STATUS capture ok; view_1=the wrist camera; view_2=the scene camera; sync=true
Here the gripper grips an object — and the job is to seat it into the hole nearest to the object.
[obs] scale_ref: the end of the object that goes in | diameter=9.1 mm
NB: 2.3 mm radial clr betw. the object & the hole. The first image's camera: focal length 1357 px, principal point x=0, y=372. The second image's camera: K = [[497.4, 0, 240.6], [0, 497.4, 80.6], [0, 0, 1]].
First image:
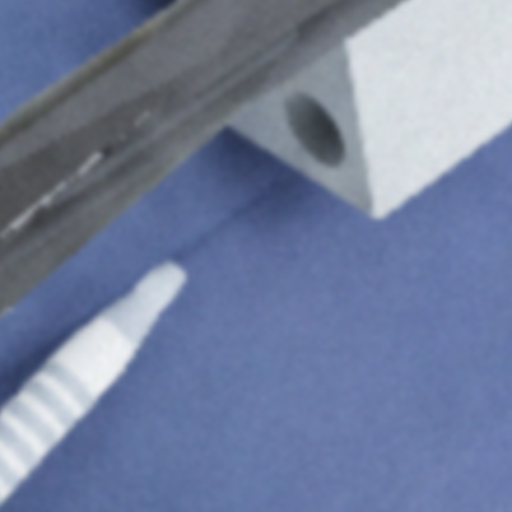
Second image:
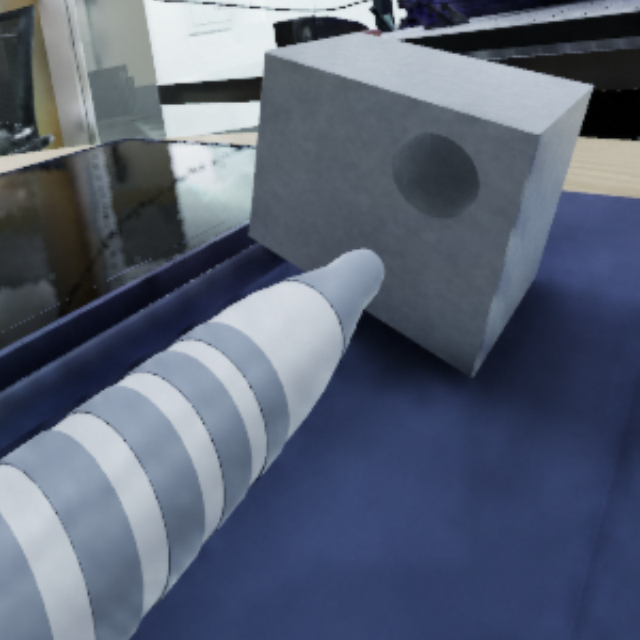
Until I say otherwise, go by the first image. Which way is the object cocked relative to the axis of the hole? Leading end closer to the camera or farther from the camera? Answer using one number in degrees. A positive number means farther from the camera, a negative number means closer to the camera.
2
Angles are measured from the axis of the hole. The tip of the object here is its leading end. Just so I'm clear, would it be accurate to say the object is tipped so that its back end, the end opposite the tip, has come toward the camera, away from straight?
Yes
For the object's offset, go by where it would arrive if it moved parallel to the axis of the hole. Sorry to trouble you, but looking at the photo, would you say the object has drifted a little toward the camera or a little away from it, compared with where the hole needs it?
away
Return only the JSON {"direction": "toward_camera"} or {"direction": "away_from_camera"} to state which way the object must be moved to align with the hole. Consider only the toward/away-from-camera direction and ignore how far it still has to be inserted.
{"direction": "toward_camera"}
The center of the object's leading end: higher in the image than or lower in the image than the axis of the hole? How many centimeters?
0.51 cm lower
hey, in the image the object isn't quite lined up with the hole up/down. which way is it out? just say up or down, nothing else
down
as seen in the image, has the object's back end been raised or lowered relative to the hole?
it's been lowered.
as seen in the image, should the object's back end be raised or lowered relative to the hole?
it should be raised.
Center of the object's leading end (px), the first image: x=178, y=267
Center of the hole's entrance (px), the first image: x=314, y=129
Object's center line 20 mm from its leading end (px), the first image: x=90, y=361
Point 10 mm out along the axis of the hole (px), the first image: x=263, y=165
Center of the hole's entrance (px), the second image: x=432, y=175
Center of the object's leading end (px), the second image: x=369, y=265
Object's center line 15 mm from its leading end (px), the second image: x=298, y=329
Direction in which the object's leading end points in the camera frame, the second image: [0.59, -0.05, 0.81]
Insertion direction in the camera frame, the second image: [0.69, -0.17, 0.70]
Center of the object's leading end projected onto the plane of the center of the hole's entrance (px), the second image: x=471, y=179
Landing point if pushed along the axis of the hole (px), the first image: x=327, y=160
